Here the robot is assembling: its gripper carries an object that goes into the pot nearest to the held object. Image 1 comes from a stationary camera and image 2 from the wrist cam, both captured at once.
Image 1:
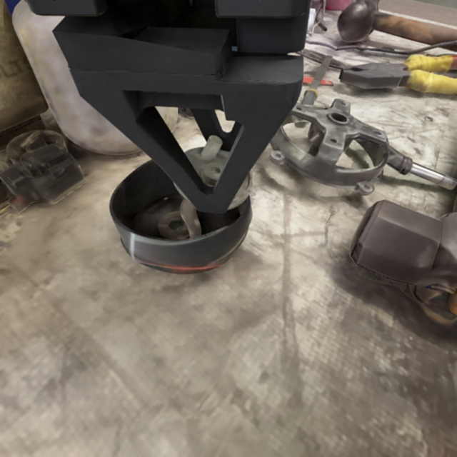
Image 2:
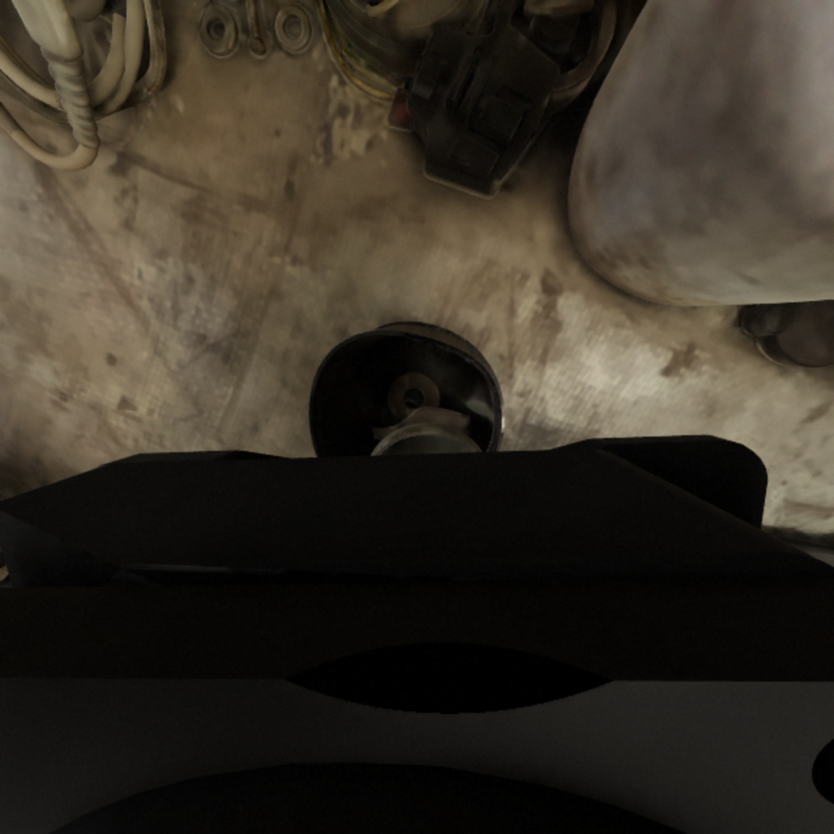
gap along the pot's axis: 5 mm
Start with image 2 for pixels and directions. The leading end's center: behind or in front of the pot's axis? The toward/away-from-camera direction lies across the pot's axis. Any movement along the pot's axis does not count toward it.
behind
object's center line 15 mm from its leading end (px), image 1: (217, 159)
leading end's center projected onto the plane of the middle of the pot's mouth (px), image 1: (213, 187)
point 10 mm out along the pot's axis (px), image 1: (179, 179)
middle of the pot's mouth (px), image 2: (400, 433)
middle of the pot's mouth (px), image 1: (181, 194)
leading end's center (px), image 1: (213, 180)
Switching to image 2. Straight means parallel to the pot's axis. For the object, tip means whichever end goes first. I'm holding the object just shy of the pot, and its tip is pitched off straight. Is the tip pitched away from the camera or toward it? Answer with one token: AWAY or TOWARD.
TOWARD
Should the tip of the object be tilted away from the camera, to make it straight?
Yes
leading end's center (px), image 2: (426, 478)
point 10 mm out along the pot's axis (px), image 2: (397, 441)
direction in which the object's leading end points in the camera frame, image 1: [-0.20, 0.60, 0.77]
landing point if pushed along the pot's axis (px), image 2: (426, 472)
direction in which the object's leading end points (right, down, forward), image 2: [0.06, -0.39, 0.92]
